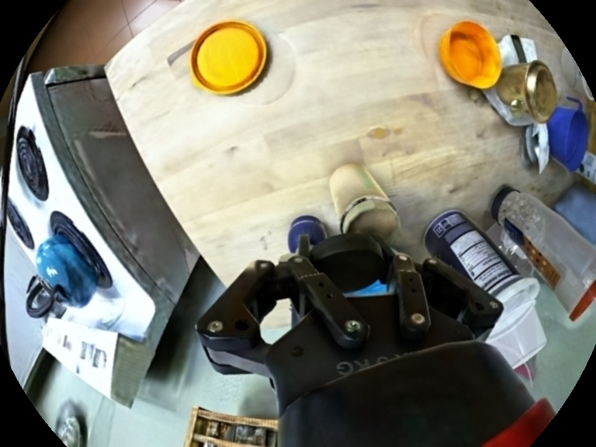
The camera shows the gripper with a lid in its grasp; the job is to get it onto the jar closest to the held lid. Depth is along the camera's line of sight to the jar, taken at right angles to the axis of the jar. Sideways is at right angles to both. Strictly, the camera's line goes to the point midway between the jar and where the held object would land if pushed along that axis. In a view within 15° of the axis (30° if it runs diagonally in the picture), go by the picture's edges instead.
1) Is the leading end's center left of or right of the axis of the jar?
left

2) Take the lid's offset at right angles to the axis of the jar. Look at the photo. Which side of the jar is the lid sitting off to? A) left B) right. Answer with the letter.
A

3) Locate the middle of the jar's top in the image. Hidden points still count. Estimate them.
[373, 232]

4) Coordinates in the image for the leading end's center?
[344, 258]

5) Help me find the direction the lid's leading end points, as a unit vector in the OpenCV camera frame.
[0.02, -0.68, 0.73]

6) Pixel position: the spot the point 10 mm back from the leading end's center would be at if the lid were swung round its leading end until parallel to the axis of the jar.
[346, 269]

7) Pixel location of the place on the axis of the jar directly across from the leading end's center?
[380, 250]

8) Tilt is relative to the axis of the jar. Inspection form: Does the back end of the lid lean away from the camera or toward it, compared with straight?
The back end leans 9° away from the camera.

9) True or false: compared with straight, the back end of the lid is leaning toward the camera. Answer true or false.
false

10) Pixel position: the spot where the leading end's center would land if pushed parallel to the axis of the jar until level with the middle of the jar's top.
[340, 240]

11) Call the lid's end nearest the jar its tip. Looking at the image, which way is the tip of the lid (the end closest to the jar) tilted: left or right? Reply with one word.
right

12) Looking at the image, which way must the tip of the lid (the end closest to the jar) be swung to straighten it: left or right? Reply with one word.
left

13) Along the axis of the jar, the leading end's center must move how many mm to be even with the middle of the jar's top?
20.8 mm

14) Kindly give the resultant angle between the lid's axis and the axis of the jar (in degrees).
10°
